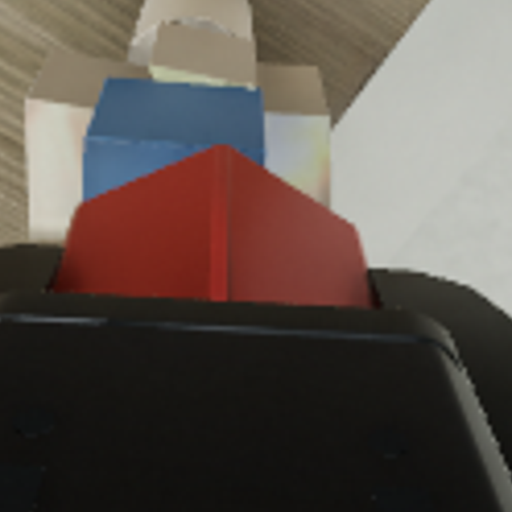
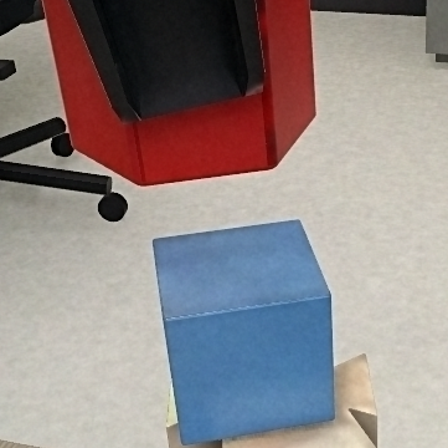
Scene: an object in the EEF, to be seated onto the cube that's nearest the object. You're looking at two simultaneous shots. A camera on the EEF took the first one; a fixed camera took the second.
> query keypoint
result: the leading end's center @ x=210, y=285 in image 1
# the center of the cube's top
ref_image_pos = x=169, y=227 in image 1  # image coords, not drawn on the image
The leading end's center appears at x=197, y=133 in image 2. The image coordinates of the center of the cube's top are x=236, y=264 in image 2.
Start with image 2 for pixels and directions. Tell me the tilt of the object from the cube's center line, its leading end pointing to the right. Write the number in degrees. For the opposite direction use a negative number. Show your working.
Leading end at x=197, y=133
10 mm back along its center line: x=190, y=80
If it were straight, that would be at x=191, y=80
The difference has a component of 0.8 px to the left
At about 5.69 px/mm, that's 0.8 / 5.69 = 0.1 mm
Its tail end leans asin(0.1 / 10) = 1° that way, so its leading end points to the right
Answer: 1

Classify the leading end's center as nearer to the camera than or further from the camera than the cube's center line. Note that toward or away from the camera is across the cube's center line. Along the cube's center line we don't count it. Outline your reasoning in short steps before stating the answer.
Image 2: leading end at x=197, y=133, cube at x=236, y=264
Image 1: leading end at x=210, y=285, cube at x=169, y=227
Let g be the gap along the axis, d the offset away from image 2's camera, and s the offset to the right in image 2
s ≈ -4.8 mm
In image 2 it looks 24.5 mm out along the axis: 0.86 g + 0.51 d + 0.01 s = 24.5
In image 1 it looks 6.9 mm across the axis (right is positive): 1.0 d - 0.02 s = 6.9
Solving: g = 24.5 mm, d = 6.8 mm
Answer: Further

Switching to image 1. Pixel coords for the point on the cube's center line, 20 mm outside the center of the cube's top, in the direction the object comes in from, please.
x=161, y=291

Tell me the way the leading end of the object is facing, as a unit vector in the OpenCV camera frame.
[0.01, -0.39, 0.92]

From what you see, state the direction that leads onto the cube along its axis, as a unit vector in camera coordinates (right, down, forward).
[0.01, -0.40, 0.92]

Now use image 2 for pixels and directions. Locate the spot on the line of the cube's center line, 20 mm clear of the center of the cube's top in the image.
x=227, y=169

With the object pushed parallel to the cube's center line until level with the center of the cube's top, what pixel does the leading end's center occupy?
x=210, y=249

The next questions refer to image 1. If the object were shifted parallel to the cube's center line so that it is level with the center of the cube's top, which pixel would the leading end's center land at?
x=213, y=207
